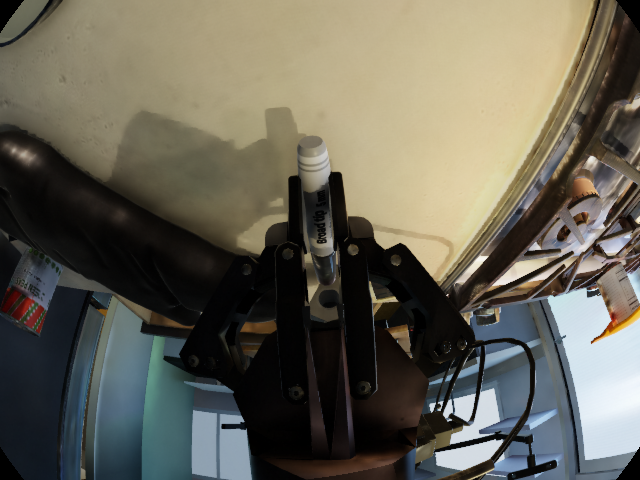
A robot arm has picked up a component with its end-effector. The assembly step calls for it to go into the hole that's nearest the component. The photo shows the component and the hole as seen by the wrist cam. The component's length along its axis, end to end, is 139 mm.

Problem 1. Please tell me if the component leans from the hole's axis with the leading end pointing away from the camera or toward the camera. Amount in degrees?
Away, 3 degrees
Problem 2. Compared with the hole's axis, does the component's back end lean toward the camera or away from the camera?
Toward
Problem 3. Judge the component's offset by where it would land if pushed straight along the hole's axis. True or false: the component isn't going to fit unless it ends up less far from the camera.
True
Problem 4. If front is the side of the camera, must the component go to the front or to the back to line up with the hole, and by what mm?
To the front, 7.8 mm.
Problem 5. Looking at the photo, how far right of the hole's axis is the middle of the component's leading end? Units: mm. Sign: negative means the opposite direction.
0.0
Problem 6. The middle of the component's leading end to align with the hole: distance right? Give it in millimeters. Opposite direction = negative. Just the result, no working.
0.0
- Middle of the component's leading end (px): (326, 278)
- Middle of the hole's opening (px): (329, 298)
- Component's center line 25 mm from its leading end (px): (324, 264)
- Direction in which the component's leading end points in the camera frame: [0.07, 0.57, 0.82]
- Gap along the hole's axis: 25.6 mm
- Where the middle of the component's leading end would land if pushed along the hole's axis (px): (328, 291)
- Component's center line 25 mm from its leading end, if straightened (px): (324, 262)
